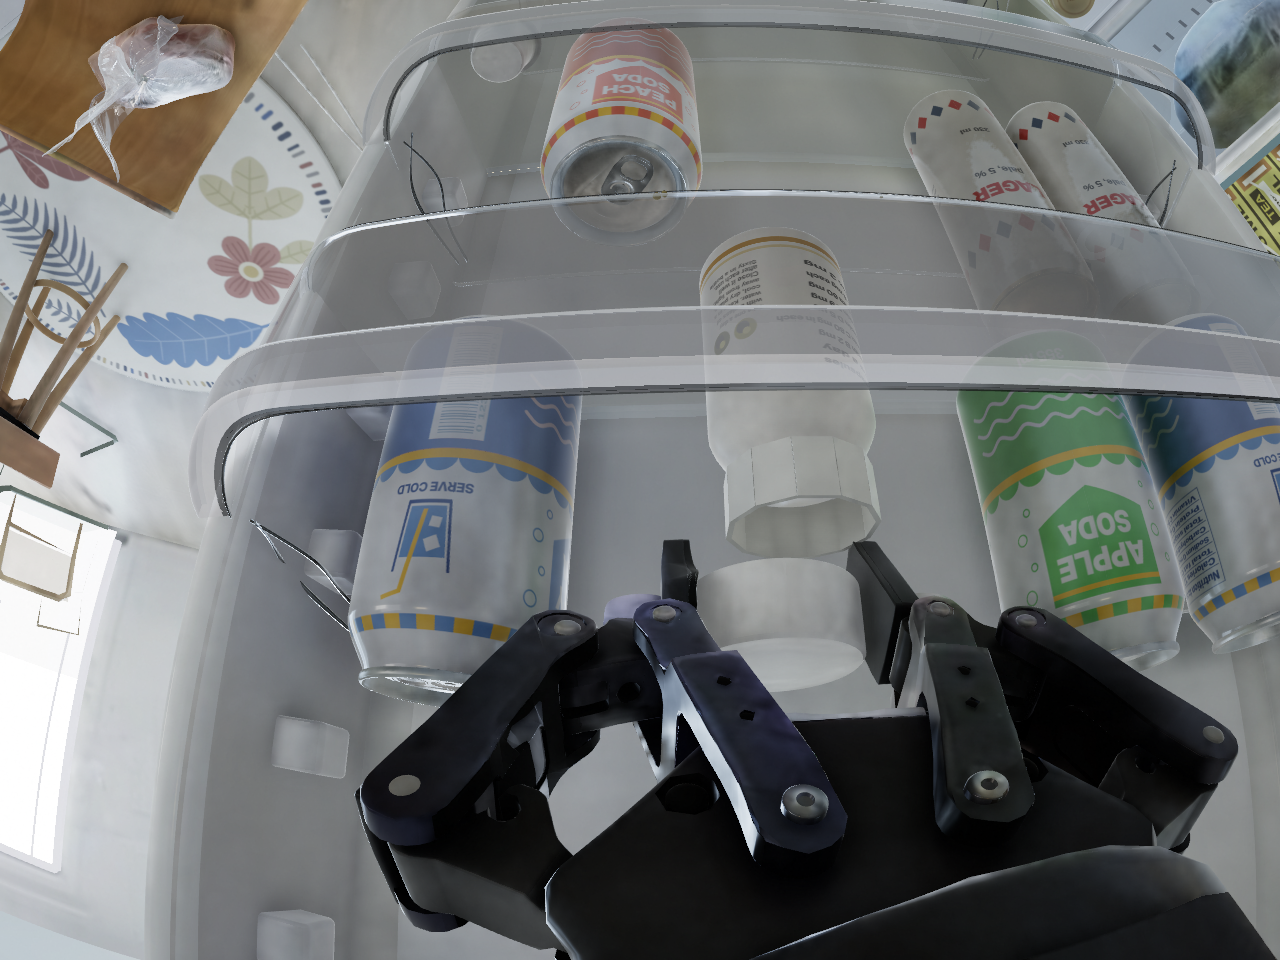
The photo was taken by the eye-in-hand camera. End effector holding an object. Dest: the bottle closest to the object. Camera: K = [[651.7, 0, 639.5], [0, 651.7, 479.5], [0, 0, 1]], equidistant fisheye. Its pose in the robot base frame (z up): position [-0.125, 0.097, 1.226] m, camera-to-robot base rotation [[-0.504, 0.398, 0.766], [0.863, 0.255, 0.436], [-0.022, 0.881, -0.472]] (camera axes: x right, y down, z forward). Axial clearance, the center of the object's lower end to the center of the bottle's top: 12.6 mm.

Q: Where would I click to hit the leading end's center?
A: [771, 598]
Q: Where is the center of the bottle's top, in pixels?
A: [803, 531]
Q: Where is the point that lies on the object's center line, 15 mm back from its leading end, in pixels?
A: [775, 654]
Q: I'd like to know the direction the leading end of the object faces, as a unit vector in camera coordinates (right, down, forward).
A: [0.03, -0.82, 0.57]
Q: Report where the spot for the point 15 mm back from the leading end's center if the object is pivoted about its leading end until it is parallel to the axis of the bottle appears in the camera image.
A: [774, 656]
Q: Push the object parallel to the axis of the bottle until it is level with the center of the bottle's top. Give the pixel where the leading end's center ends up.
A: [769, 551]
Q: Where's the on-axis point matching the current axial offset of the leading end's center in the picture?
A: [807, 580]
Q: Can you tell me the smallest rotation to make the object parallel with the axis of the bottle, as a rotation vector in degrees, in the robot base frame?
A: [-4, 5, 0]
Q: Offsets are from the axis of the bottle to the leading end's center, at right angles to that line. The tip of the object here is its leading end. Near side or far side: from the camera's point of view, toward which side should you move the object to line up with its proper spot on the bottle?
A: Near side
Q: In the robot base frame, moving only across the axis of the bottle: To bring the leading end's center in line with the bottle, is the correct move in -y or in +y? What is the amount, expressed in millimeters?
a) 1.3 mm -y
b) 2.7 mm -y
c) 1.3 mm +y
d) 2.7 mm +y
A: a
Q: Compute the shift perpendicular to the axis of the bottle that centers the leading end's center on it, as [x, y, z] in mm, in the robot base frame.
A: [-14.5, -1.3, 0.0]
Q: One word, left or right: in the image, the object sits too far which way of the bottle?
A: left
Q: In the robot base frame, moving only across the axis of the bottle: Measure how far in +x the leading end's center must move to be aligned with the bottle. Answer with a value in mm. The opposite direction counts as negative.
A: -14.5
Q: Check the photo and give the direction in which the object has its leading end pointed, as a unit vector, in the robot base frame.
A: [0.09, 0.06, -0.99]
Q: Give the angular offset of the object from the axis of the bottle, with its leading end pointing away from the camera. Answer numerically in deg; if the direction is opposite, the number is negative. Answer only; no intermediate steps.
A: +6
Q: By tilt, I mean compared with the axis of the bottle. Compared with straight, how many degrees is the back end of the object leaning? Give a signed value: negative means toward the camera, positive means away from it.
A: -6°
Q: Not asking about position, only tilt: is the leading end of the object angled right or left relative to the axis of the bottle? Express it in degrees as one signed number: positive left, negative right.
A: +1
